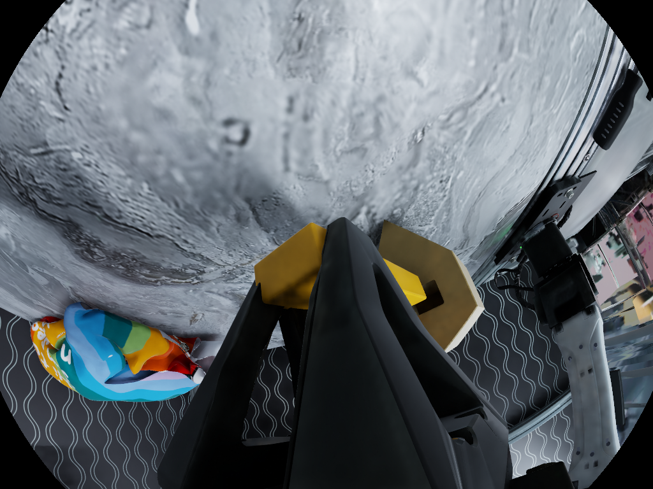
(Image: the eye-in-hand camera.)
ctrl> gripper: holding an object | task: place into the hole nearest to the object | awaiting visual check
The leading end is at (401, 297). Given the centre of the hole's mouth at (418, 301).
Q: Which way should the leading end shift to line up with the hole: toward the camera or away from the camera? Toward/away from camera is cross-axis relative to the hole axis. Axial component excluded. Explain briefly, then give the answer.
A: Leading end at (401, 297), hole at (418, 301)
Gap along the axis ≈ 11.9 mm
Pushed straight in, it lands at (409, 298)
Its miss has a component of 9.8 px away from the camera
Scale that way ≈ 1.51 px/mm
Offset = 9.8 / 1.51 = 6.5 mm
So: Toward
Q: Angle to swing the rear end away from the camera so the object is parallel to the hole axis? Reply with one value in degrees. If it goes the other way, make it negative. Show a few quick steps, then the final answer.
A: If it were straight, the object would be seen about 23° from end-on
It's seen about 23° from end-on
Its rear end leans 23 - 23 = 0°
So: 0
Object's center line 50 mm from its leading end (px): (354, 285)
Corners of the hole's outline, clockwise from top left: (394, 299), (434, 279), (444, 303), (402, 322)
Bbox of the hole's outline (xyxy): [394, 279, 444, 322]
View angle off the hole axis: 19°
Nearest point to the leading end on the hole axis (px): (411, 300)
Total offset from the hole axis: 6.5 mm
